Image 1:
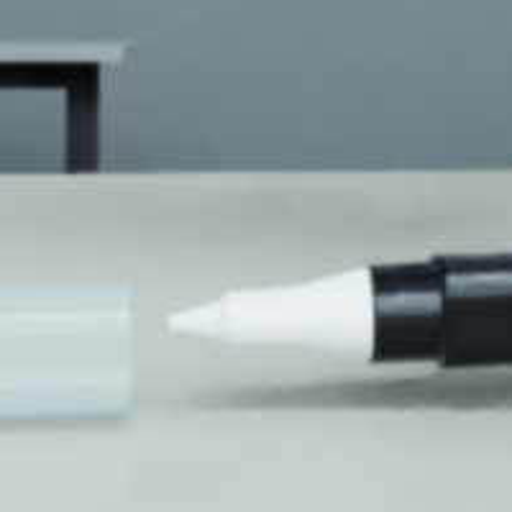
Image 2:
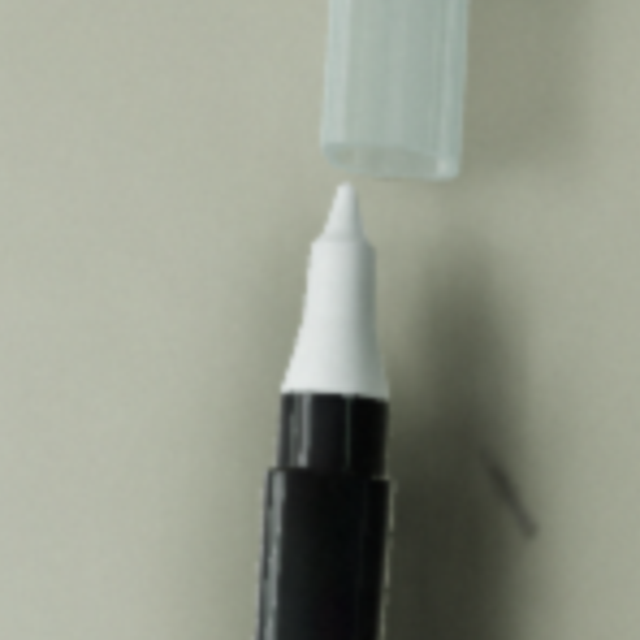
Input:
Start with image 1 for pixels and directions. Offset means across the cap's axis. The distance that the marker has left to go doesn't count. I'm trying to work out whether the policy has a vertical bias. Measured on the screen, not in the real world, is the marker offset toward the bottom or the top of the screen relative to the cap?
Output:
Top
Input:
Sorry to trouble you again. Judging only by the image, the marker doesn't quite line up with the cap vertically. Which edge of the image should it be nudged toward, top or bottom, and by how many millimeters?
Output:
Bottom, 2.0 mm
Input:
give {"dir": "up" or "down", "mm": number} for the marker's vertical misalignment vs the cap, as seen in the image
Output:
{"dir": "up", "mm": 2.0}
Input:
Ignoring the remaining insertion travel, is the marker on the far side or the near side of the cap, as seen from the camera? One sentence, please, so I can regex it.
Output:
It is on the near side.
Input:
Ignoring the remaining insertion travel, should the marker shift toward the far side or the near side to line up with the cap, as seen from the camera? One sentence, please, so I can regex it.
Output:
It should shift toward the far side.
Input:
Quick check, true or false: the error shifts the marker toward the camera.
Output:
True
